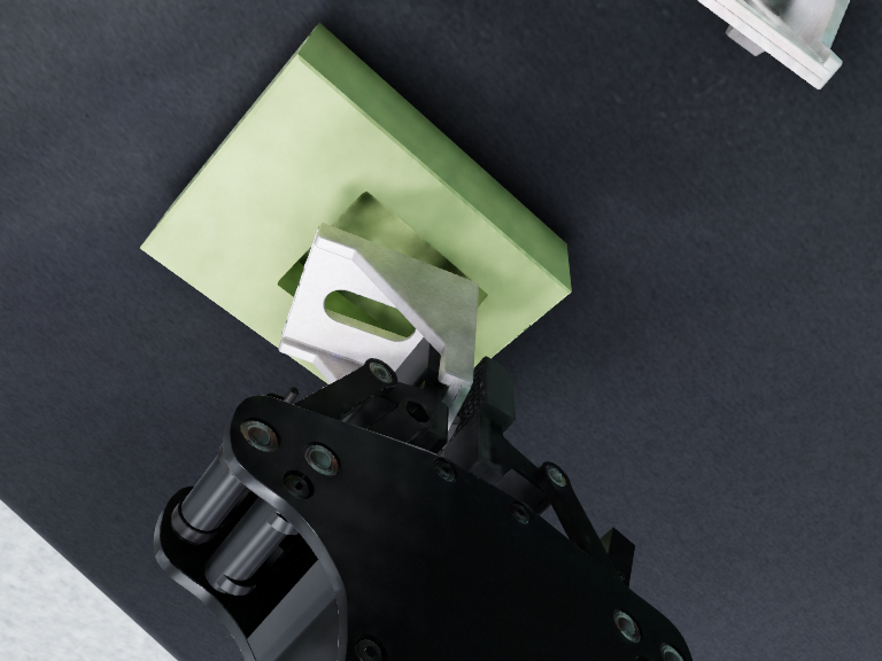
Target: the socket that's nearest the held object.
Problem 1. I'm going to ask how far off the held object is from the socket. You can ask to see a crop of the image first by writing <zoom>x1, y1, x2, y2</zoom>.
<zoom>180, 40, 610, 470</zoom>
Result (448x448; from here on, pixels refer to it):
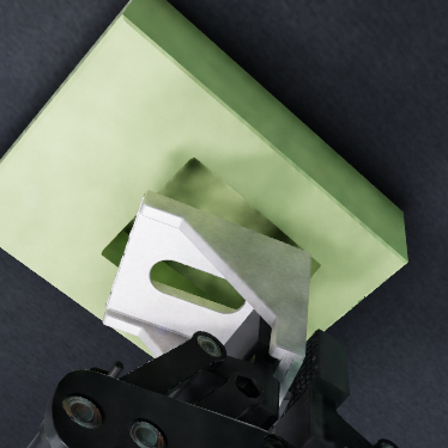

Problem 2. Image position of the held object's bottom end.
(209, 275)

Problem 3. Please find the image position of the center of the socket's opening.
(214, 261)

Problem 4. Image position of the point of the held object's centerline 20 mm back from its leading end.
(197, 325)

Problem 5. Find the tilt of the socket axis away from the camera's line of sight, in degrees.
32.3°

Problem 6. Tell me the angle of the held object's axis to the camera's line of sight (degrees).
33.5°

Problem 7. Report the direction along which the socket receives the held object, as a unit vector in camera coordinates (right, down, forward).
[0.07, -0.56, 0.83]

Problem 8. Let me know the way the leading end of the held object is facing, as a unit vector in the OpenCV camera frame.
[0.07, -0.56, 0.83]

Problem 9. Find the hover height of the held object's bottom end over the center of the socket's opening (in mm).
9.7 mm

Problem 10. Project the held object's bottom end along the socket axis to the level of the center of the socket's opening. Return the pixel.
(214, 254)

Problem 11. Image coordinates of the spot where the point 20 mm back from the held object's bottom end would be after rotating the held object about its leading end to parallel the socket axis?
(198, 325)

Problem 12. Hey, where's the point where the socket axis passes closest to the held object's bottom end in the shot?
(208, 282)

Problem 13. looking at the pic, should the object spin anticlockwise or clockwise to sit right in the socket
clockwise

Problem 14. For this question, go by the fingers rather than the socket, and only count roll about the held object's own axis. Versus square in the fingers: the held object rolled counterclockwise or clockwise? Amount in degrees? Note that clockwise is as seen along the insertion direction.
counterclockwise, 14.1°

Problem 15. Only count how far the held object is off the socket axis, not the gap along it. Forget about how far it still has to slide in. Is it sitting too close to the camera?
Yes
